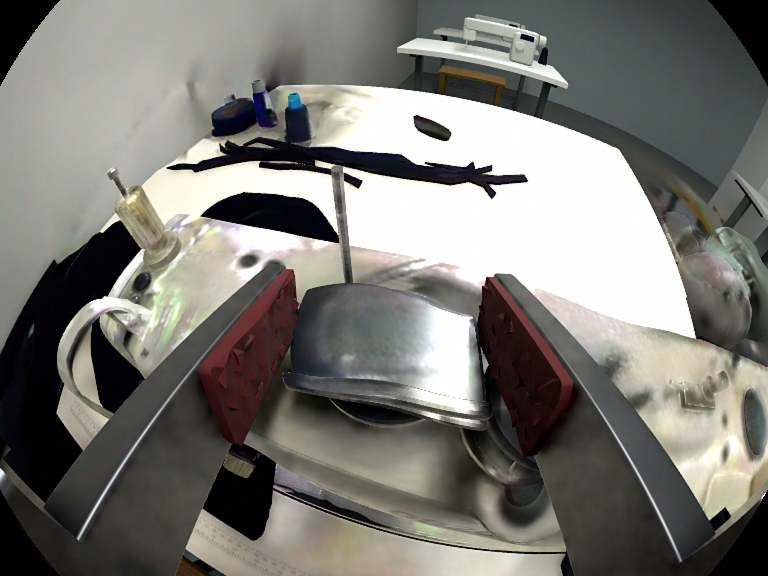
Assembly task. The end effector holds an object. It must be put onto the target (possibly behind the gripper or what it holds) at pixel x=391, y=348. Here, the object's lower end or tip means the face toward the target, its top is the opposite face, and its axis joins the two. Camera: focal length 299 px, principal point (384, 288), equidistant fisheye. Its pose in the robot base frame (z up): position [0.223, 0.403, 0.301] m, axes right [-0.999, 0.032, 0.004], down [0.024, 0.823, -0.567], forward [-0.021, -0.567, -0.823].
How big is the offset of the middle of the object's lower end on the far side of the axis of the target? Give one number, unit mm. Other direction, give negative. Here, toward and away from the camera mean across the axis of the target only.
-1.8

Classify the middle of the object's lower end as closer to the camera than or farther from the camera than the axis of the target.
closer

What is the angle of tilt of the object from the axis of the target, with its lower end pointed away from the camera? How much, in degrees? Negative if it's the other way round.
+1

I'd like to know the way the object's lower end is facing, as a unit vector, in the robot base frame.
[0.00, -0.01, -1.00]

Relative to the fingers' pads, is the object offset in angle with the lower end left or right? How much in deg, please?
0 degrees

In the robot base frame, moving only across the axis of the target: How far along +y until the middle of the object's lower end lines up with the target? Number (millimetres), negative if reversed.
-1.8

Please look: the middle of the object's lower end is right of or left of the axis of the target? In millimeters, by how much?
left, 0.2 mm

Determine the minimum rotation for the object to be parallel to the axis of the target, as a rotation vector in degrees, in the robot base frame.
[1, 0, 0]

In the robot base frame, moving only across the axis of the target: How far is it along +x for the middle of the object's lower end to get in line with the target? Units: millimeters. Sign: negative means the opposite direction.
-0.4

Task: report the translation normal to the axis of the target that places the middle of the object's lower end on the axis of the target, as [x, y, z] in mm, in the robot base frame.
[-0.4, -1.8, 0.0]

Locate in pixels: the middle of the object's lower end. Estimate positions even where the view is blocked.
(390, 348)

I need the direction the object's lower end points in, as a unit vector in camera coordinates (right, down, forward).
[-0.01, 0.56, 0.83]

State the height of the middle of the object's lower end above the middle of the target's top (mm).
4.8 mm

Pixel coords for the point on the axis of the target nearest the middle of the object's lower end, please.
(391, 341)

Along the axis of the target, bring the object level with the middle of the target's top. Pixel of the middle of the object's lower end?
(389, 355)

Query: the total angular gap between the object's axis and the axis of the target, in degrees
1 degree
